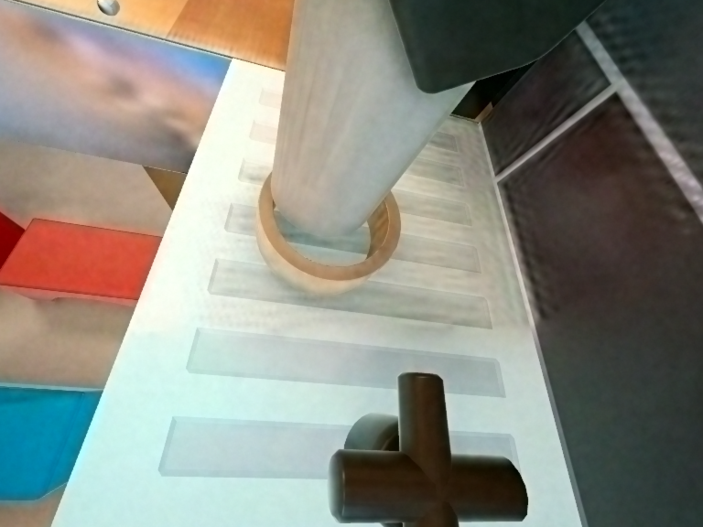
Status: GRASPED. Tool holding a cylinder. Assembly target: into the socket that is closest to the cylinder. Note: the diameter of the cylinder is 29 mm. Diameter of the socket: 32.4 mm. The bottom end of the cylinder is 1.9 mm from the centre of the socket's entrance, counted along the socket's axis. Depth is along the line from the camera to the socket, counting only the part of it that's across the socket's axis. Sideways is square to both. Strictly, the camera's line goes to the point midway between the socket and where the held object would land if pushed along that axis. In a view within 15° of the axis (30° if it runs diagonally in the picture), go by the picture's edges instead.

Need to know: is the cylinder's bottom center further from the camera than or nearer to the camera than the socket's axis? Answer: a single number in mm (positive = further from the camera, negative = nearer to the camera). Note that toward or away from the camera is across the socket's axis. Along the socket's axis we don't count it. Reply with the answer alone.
+3
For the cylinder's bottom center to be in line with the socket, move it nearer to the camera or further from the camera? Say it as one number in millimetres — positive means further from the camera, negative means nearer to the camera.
-3
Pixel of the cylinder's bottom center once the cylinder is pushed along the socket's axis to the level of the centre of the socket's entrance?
[322, 192]
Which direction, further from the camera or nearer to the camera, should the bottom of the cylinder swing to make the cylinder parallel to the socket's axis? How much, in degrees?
Nearer, 1°
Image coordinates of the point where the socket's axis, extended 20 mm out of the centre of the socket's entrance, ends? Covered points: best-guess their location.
[357, 165]
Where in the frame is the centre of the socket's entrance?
[333, 208]
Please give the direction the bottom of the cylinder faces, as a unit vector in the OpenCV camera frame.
[-0.24, 0.47, 0.85]
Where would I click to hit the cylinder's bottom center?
[324, 188]
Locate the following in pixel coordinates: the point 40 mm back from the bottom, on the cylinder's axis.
[378, 59]
